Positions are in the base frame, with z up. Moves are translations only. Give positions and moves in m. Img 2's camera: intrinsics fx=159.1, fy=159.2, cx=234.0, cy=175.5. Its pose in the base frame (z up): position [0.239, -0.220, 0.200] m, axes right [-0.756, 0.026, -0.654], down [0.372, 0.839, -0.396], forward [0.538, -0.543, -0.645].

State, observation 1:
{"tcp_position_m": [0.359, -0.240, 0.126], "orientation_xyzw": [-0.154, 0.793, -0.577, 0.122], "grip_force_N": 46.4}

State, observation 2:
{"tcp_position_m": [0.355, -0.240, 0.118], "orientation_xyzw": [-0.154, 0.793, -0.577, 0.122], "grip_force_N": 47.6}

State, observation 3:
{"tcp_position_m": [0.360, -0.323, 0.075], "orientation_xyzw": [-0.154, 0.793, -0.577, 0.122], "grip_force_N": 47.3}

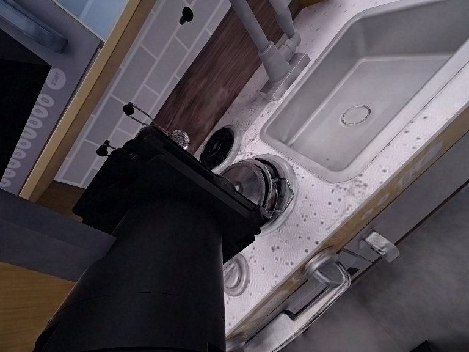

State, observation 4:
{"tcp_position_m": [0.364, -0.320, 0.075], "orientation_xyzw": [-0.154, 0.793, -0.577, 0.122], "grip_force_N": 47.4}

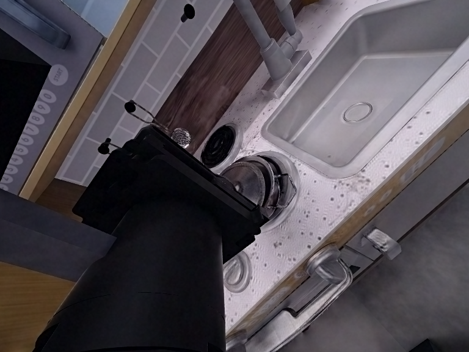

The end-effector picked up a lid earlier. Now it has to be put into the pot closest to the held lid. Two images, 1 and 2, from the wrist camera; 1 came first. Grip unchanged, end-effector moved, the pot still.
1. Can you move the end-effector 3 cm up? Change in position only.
[0.000, 0.000, 0.030]
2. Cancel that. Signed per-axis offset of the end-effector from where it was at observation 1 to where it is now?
[0.005, -0.080, -0.051]
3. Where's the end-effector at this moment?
[0.364, -0.320, 0.075]
